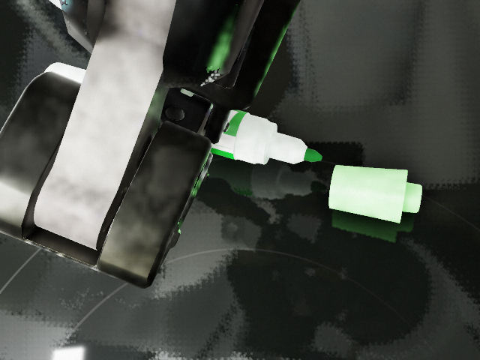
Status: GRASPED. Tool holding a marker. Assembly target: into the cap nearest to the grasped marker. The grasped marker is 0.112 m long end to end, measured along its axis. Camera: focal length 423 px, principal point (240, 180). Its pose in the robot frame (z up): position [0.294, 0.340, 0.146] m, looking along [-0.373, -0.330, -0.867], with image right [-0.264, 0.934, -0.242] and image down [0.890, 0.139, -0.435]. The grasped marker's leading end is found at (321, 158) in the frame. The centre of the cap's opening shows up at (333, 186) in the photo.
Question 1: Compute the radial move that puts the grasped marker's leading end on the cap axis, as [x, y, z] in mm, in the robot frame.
[8.8, 0.0, -3.1]

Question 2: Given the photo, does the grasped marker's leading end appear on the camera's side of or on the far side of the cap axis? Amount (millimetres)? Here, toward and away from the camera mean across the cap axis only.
Can't tell exactly from this view: somewhere between 1.0 mm to the camera's side and 12.0 mm to the far side. I'd look again from closer, or from another side.

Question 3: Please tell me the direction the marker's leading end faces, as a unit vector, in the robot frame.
[0.08, 0.98, -0.16]

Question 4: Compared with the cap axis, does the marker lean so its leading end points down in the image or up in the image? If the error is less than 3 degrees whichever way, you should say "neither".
down

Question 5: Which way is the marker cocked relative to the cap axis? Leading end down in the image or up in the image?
down

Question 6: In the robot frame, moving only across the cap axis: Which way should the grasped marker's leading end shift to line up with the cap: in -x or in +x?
+x

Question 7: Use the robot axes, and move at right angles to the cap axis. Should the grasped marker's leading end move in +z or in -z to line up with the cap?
-z

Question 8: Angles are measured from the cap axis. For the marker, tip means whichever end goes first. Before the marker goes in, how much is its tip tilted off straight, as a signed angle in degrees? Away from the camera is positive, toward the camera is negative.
+6.0°

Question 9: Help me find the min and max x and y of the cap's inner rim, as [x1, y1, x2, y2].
[329, 167, 336, 206]

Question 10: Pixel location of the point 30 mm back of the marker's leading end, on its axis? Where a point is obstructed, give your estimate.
(242, 136)

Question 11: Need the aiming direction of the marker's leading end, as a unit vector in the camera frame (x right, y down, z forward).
[0.93, 0.28, -0.22]

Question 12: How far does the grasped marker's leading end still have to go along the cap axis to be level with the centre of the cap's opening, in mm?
5.4 mm

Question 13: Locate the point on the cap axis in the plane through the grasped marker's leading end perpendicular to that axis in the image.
(317, 184)

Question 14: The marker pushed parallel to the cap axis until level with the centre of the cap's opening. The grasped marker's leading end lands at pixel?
(337, 160)

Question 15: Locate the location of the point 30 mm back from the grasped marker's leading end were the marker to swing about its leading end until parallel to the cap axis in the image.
(242, 148)
